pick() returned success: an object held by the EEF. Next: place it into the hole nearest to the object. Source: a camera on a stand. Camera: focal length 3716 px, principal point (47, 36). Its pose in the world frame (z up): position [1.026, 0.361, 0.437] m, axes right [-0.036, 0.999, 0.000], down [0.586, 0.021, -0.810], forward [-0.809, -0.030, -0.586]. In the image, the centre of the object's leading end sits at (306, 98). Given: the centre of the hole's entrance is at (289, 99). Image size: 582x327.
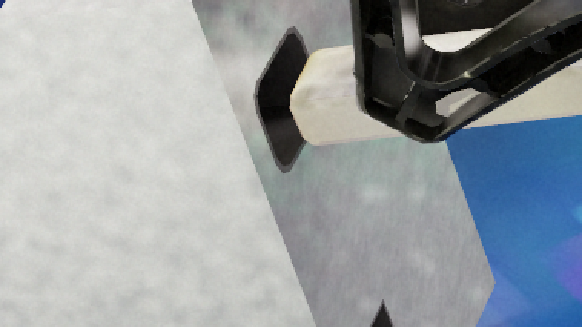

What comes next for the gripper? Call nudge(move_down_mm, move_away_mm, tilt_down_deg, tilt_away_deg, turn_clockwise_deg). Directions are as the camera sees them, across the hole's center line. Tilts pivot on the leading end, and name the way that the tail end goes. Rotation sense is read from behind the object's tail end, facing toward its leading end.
nudge(-0.1, -0.2, 2, 0, 4)
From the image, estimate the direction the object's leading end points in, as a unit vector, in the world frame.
[-0.30, -0.87, -0.39]
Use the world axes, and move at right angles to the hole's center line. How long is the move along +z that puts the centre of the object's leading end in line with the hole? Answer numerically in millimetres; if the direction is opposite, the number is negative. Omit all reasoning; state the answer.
0.2
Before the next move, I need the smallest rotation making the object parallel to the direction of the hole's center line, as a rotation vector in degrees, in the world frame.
[-1, 1, -1]
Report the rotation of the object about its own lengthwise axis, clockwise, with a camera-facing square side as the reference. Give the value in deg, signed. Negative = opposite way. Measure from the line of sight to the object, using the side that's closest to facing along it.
-35
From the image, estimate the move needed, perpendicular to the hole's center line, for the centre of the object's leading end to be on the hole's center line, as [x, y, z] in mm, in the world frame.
[0.1, -0.1, 0.2]
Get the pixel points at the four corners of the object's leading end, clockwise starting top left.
(308, 46), (329, 95), (303, 151), (281, 102)
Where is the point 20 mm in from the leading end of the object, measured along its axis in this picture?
(425, 83)
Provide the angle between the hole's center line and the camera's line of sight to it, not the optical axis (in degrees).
64
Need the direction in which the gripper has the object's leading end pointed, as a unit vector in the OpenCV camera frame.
[-0.86, 0.12, 0.49]
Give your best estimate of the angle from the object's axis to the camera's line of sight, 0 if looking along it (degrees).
64
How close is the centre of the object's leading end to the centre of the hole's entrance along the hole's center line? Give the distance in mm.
2.8 mm
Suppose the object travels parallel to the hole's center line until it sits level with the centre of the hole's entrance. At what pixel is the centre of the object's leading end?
(289, 100)
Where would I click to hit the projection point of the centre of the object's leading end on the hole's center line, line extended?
(305, 97)
